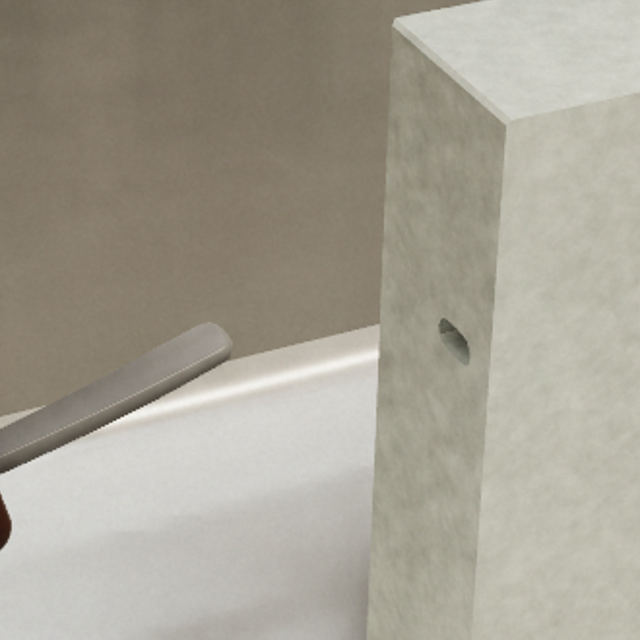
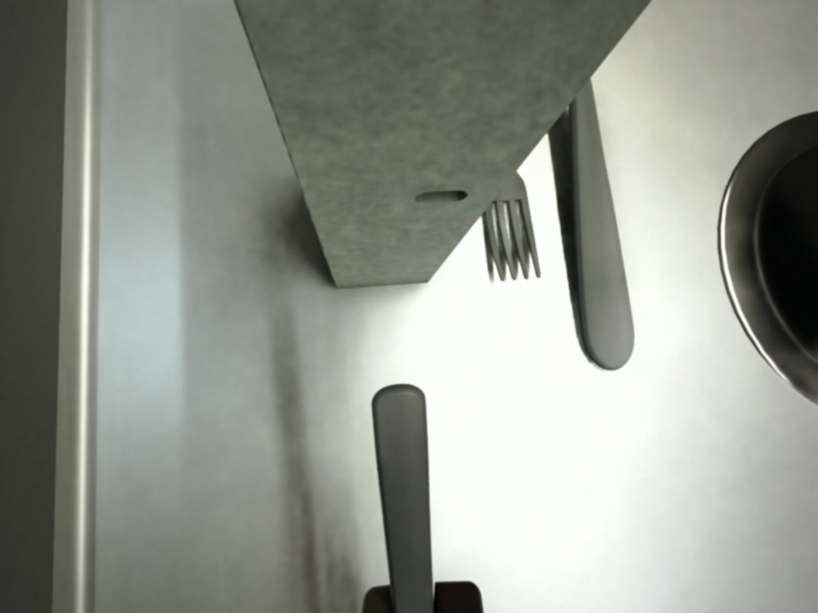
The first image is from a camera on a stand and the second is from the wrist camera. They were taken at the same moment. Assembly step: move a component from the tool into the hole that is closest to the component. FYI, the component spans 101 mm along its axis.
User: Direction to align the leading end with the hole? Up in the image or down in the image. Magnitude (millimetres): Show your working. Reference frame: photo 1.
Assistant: Leading end at [227, 335], hole at [454, 341]
Gap along the axis ≈ 26.1 mm
Pushed straight in, it lands at [420, 288]
Its miss has a component of 59.5 px up in the image
Scale that way ≈ 8.17 px/mm
Offset = 59.5 / 8.17 = 7.3 mm
Answer: down, 7.3 mm

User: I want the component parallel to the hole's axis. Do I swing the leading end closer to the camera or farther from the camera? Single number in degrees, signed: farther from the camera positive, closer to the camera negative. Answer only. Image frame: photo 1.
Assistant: 10

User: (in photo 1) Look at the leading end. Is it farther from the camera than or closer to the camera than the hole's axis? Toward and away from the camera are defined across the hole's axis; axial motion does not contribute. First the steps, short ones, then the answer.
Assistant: Photo 1: leading end at [227, 335], hole at [454, 341]
Photo 2: leading end at [397, 385], hole at [441, 196]
Let g be the gap along the axis, d the offset away from photo 1's camera, and s the offset downward in photo 1
s ≈ -7.3 mm
In photo 1 it looks 26.1 mm out along the axis: 0.9 g + 0.43 d + 0.01 s = 26.1
In photo 2 it looks -8.2 mm across the axis (right is positive): -0.92 d + 0.38 s = -8.2
Solving: g = 26.3 mm, d = 5.9 mm
Answer: farther

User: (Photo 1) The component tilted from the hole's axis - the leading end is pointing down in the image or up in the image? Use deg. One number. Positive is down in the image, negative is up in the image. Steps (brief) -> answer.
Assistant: Leading end at [227, 335]
20 mm back along its center line: [80, 414]
If it were straight, that would be at [71, 373]
The difference has a component of 42.0 px down in the image
At about 8.52 px/mm, that's 42.0 / 8.52 = 4.9 mm
Its rear end leans asin(4.9 / 20) = 14° that way, so its leading end points up in the image
Answer: -14
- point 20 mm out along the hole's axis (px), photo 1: [306, 378]
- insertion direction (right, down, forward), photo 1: [0.90, -0.21, 0.38]
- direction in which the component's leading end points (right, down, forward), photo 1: [0.86, -0.46, 0.21]
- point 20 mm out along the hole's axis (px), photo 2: [456, 333]
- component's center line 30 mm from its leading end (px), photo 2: [411, 586]
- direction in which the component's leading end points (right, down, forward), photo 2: [-0.06, -0.98, -0.17]
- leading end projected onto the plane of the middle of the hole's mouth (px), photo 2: [380, 192]

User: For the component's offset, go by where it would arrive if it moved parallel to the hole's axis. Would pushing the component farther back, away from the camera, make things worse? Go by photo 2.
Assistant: No

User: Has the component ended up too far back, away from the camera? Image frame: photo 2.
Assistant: No
